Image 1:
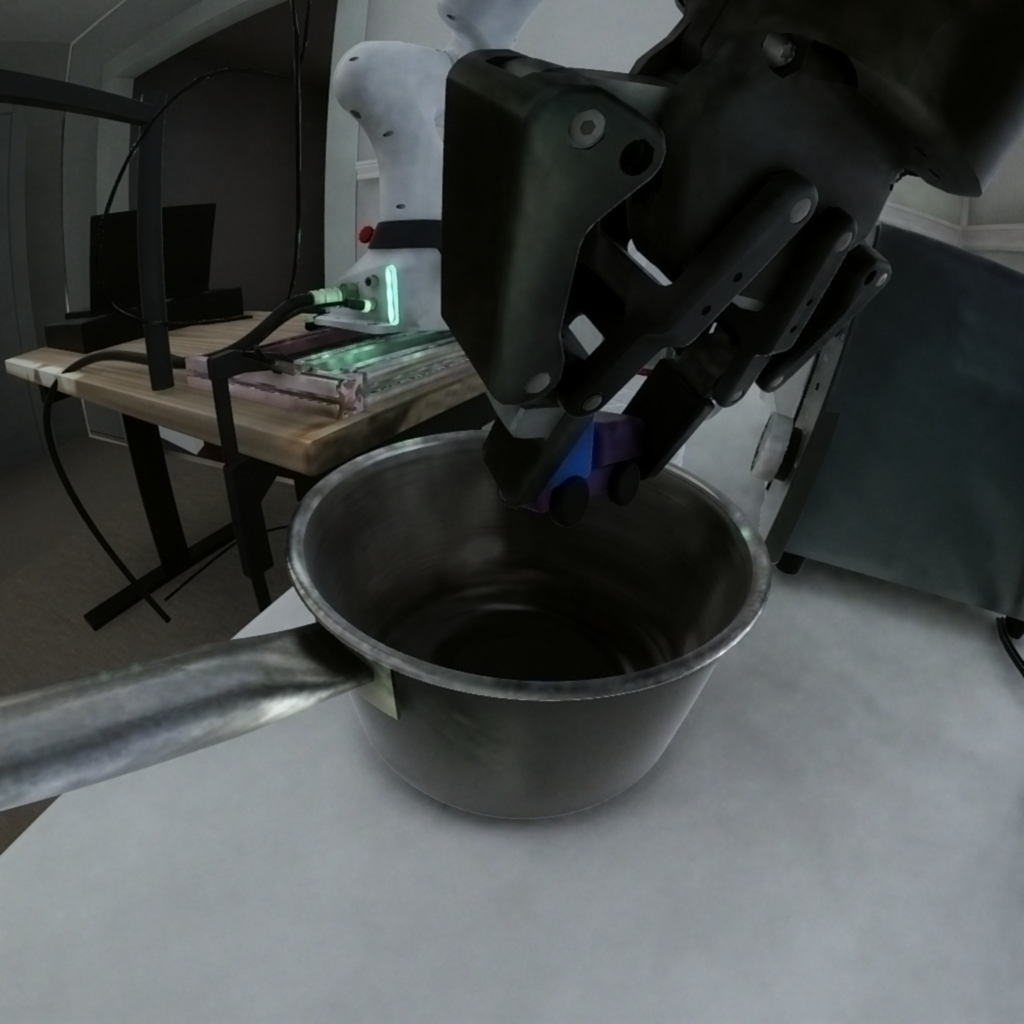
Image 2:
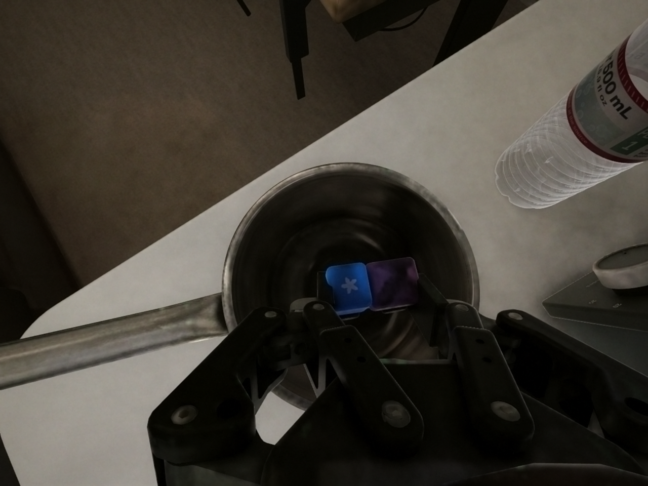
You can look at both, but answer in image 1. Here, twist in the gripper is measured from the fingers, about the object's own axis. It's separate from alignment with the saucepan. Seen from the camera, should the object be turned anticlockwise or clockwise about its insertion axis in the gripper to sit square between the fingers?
Clockwise

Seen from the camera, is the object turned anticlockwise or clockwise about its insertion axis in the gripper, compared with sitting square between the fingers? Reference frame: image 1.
Anticlockwise

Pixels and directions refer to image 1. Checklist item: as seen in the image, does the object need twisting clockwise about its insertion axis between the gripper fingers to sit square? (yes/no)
Yes

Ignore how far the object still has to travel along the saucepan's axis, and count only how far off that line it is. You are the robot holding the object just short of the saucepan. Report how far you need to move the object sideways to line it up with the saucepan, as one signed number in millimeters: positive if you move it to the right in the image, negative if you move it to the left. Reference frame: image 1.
-11.6 mm

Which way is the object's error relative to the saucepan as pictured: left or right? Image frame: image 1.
Right

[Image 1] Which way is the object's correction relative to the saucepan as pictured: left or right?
Left

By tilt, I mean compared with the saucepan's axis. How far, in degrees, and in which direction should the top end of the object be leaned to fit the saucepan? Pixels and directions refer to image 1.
3° to the right

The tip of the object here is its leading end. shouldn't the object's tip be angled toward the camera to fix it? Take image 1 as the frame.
no

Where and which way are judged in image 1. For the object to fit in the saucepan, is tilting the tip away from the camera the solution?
Yes

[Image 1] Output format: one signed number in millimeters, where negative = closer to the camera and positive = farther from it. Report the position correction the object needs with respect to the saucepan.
1.0
